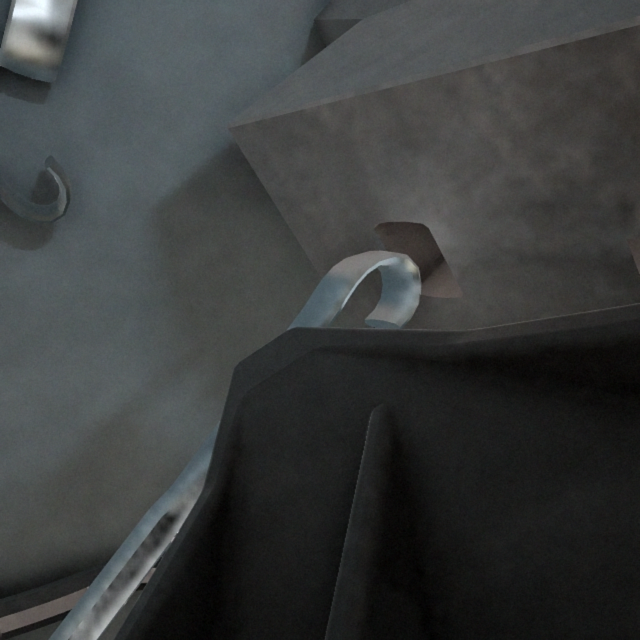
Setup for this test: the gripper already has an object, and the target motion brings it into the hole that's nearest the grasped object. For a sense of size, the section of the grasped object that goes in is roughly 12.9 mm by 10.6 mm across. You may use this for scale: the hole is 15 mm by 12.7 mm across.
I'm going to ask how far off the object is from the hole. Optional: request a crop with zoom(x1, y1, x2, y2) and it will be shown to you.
zoom(290, 180, 480, 370)
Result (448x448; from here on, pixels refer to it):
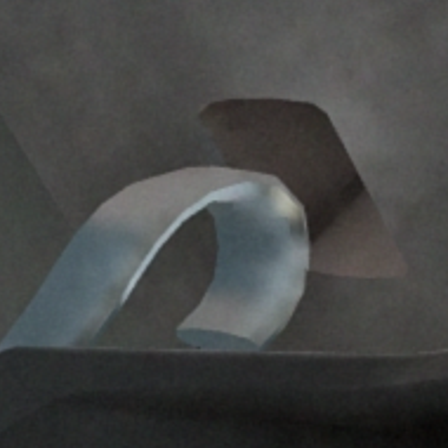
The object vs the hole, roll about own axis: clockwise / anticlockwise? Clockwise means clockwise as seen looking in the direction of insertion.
Anticlockwise
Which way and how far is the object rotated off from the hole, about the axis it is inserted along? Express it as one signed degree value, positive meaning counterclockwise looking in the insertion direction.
+7.0°
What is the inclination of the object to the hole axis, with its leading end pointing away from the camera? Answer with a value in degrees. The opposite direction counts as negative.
-8.5
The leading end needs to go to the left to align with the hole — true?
No
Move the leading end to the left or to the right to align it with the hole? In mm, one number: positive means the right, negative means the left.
+2
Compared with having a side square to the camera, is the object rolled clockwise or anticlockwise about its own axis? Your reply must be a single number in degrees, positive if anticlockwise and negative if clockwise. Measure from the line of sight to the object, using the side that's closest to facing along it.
-25.9
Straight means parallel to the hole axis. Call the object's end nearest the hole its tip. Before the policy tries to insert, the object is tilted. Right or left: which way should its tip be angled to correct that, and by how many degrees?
Right, 7.5 degrees
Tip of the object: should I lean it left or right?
Right.
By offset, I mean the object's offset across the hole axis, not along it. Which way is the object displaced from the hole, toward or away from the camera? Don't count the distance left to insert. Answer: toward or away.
away
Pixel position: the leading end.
(253, 187)
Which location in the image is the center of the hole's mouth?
(301, 189)
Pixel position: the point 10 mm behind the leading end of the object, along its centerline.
(170, 299)
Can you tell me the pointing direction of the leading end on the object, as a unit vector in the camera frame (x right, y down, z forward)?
[0.59, -0.77, 0.25]
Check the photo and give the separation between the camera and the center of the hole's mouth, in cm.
11.5 cm
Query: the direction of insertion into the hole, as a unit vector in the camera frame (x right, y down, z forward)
[0.66, -0.65, 0.39]
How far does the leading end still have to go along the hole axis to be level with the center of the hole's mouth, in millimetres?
1 mm
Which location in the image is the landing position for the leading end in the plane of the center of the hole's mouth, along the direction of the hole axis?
(259, 181)
